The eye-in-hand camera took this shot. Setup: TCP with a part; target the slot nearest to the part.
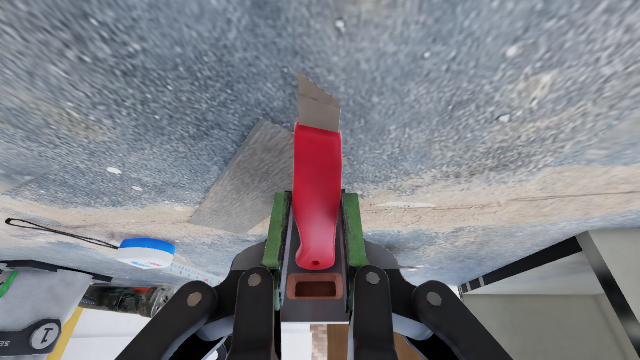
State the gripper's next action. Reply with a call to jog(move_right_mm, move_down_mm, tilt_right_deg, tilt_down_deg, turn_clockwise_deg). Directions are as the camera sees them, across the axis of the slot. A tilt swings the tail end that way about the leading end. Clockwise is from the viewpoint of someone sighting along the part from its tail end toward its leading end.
jog(-0.2, 13.0, -1, 9, 0)
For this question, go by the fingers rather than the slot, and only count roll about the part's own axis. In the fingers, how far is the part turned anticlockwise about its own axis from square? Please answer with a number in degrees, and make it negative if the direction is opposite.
0
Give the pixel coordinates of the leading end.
(315, 265)
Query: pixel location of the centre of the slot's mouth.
(314, 285)
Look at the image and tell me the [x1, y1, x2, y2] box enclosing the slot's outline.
[291, 275, 338, 296]
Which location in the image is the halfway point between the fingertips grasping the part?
(316, 209)
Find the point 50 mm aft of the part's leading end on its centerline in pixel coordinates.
(315, 230)
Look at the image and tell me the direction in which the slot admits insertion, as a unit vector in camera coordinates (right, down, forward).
[0.01, 0.52, 0.85]
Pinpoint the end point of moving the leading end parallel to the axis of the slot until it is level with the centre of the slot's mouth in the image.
(315, 266)
